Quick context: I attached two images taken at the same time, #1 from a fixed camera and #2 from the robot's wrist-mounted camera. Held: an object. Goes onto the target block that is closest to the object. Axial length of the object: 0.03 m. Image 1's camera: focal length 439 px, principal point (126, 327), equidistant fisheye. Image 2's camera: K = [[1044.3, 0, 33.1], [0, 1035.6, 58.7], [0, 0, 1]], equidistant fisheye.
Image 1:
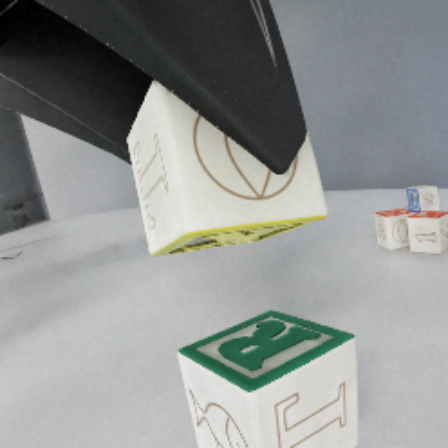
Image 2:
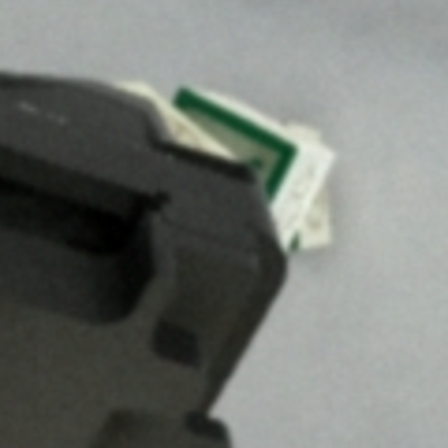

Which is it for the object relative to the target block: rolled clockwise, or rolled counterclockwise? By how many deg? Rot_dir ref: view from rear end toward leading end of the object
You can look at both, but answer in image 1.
Clockwise, 8.5 degrees
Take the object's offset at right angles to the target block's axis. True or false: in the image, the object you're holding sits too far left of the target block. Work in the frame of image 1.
True
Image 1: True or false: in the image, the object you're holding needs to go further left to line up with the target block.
False
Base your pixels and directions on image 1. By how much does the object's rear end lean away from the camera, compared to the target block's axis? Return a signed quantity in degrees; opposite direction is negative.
15.8
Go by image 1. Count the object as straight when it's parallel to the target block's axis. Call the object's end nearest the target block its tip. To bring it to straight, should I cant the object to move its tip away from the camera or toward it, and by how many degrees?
Tip away from the camera, 15.8°
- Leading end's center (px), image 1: (233, 238)
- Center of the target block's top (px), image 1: (262, 341)
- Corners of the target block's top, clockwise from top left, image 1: (173, 349), (271, 307), (358, 333), (249, 391)
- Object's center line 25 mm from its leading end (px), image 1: (208, 127)
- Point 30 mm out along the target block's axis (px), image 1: (237, 207)
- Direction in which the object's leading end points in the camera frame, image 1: [0.19, 0.98, 0.06]
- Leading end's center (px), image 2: (162, 189)
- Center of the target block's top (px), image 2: (207, 179)
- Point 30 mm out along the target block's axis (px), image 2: (148, 176)
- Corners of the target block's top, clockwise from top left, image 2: (179, 83), (301, 146), (234, 278), (117, 210)
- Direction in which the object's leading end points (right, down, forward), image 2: [0.69, -0.02, 0.72]
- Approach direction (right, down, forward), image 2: [0.50, 0.12, 0.86]
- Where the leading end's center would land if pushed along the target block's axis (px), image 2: (207, 190)
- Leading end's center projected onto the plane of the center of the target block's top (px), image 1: (253, 341)
